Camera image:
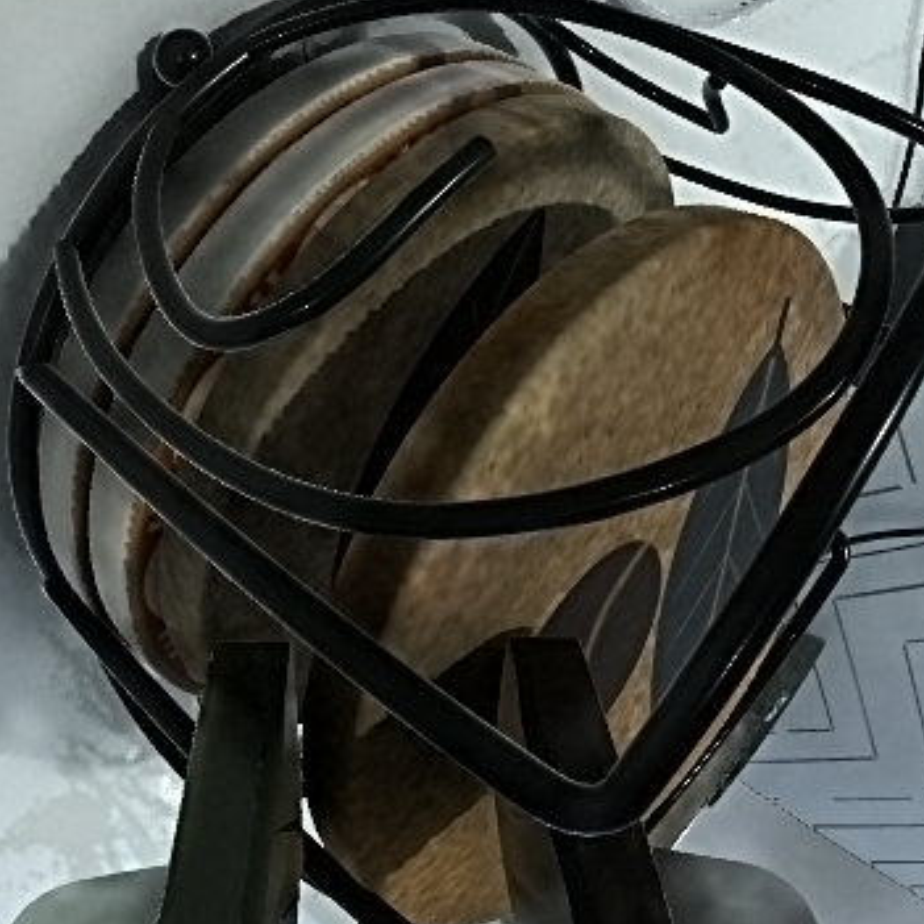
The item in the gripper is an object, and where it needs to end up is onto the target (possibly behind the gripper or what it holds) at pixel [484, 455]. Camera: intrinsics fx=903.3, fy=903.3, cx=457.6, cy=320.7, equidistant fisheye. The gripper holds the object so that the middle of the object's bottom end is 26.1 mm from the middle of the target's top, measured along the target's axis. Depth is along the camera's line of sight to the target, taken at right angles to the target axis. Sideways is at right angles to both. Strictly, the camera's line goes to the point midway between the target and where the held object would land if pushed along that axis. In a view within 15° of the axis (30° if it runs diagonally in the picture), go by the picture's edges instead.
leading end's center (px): (617, 585)
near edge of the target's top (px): (317, 326)
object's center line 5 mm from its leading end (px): (648, 602)
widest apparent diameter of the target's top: 715 px
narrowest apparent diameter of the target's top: 303 px
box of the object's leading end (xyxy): [297, 202, 804, 892]
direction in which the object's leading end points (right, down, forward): [-0.68, -0.27, 0.68]
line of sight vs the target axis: 67.7°
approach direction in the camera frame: [-0.75, -0.47, 0.48]
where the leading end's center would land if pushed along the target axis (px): (464, 478)

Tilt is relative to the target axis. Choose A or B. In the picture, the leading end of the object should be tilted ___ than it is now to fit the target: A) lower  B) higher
B

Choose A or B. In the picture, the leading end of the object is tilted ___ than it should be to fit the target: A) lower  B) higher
A

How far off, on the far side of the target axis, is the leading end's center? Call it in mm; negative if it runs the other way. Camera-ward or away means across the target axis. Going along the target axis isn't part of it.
-1

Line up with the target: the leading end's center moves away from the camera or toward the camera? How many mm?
1 mm away

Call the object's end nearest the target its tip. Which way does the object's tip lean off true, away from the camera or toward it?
Away
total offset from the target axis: 4 mm
